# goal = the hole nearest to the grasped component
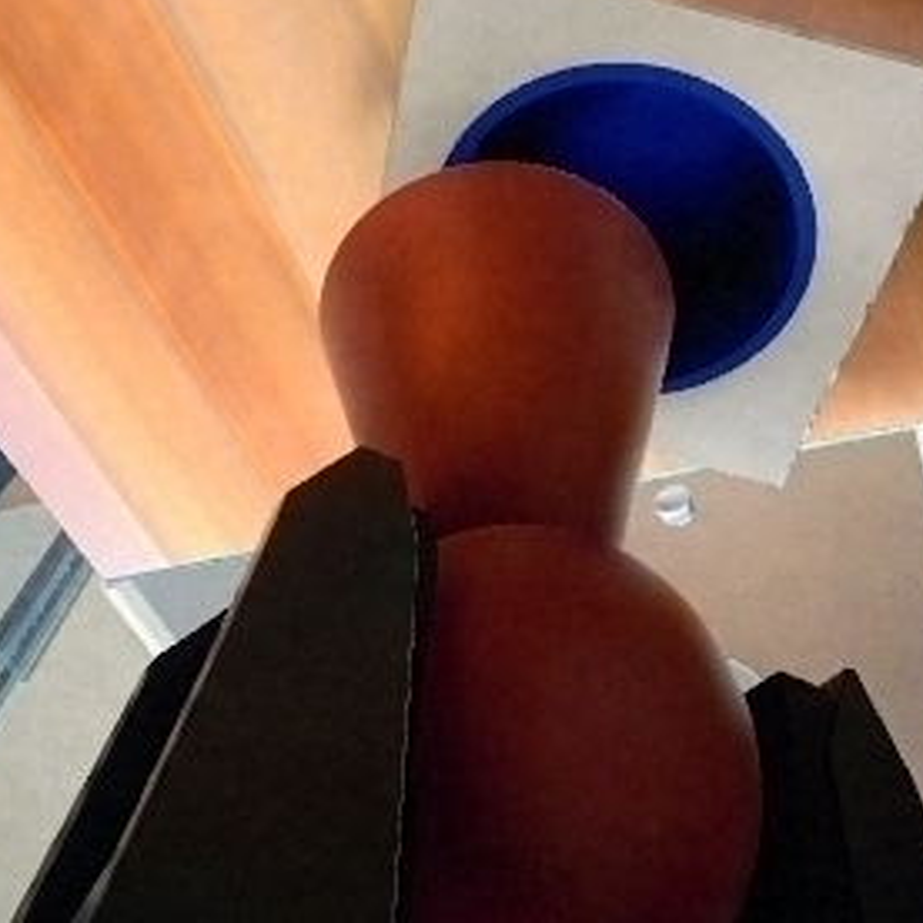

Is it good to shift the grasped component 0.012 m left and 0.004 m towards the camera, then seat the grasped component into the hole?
Not yet. That move goes the wrong way. Swing the grasped component's tail end 11° left and 2° away from the camera, pivoting on its leading end. Shift the grasped component 0.012 m right and 0.004 m towards the camera. Then push it straight in.

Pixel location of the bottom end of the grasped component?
[496, 316]

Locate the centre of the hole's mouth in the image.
[618, 245]

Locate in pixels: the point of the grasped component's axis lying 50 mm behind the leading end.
[519, 700]

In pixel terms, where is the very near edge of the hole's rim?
[655, 84]

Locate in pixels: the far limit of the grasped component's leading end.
[475, 450]

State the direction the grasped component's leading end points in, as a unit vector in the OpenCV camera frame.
[-0.03, -0.53, 0.85]

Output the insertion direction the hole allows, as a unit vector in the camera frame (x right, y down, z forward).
[0.16, -0.53, 0.83]

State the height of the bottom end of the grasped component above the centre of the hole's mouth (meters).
0.014 m

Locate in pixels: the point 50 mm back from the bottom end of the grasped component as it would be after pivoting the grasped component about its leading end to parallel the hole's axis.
[390, 698]

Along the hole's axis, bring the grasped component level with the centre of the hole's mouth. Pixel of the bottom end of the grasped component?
[514, 251]
